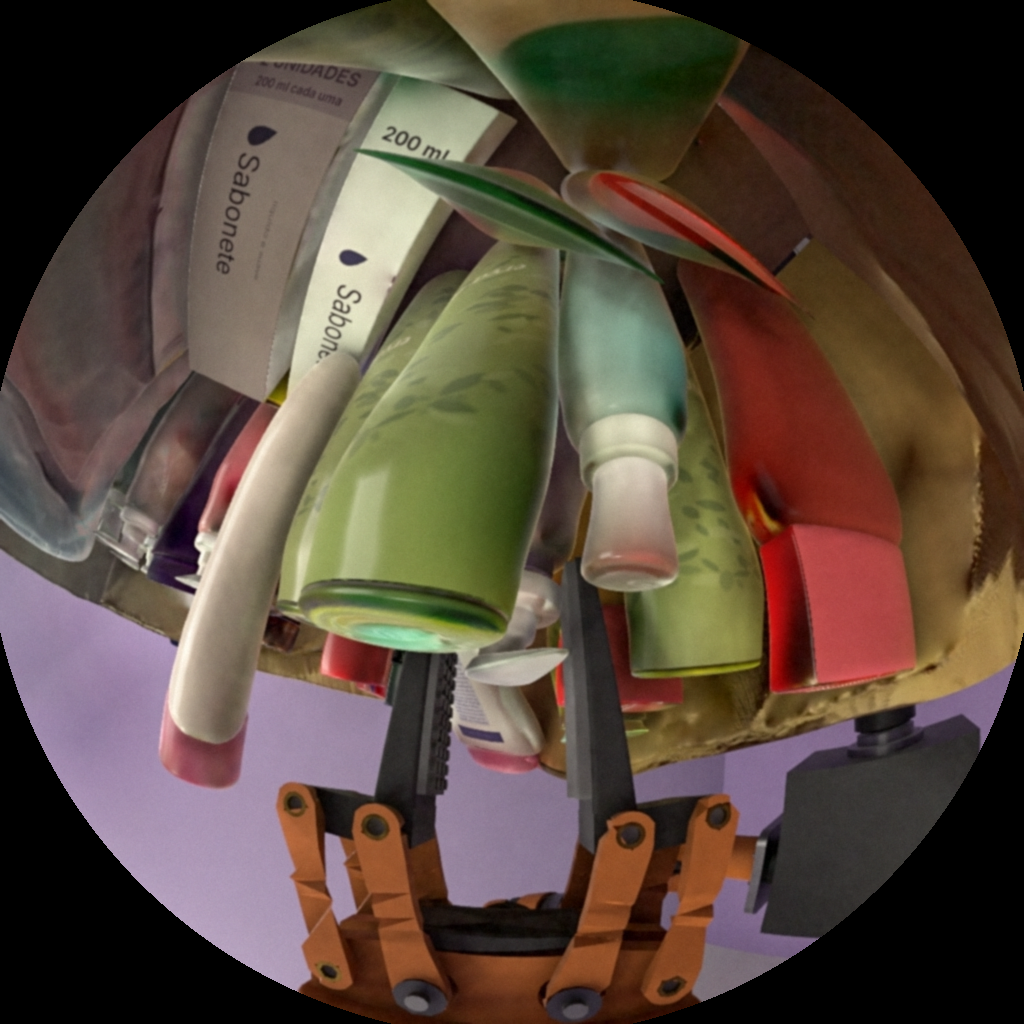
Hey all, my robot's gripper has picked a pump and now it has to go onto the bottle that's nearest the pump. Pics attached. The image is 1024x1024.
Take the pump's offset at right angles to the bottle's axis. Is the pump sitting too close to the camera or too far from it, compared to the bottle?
Too close
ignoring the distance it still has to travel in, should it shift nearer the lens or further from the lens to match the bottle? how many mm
further from the lens, 6.0 mm
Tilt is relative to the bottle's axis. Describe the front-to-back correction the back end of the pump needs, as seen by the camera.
Leaning away from the camera
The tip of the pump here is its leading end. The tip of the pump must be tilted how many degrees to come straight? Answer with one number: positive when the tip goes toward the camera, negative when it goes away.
+8°
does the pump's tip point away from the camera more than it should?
yes
